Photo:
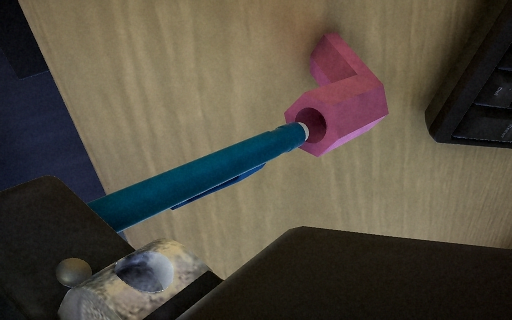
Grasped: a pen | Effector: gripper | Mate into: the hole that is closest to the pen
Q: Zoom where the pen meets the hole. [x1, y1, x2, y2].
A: [260, 70, 360, 170]
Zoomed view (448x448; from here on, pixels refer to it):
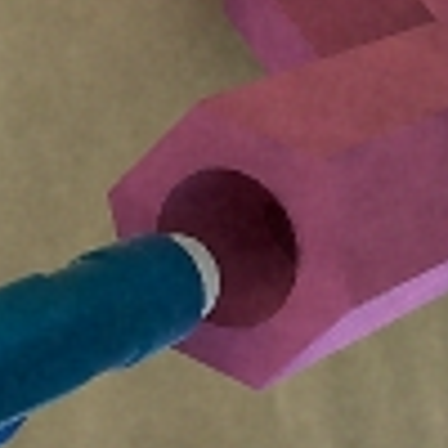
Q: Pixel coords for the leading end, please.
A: [185, 275]
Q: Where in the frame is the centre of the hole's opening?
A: [225, 248]
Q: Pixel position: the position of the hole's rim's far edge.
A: [163, 276]
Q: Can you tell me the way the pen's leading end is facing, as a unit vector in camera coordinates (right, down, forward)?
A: [0.59, -0.27, 0.76]
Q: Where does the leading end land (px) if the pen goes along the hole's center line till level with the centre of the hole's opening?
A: [200, 269]
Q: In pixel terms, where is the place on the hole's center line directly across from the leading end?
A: [210, 255]
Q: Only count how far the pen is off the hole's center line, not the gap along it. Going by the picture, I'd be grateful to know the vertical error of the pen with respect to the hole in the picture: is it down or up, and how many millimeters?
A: Down, 1 mm
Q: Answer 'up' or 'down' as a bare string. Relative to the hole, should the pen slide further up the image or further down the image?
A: up
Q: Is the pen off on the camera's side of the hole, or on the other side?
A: the other side
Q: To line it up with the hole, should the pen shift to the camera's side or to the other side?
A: the camera's side
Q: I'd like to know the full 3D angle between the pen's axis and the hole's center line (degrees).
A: 0
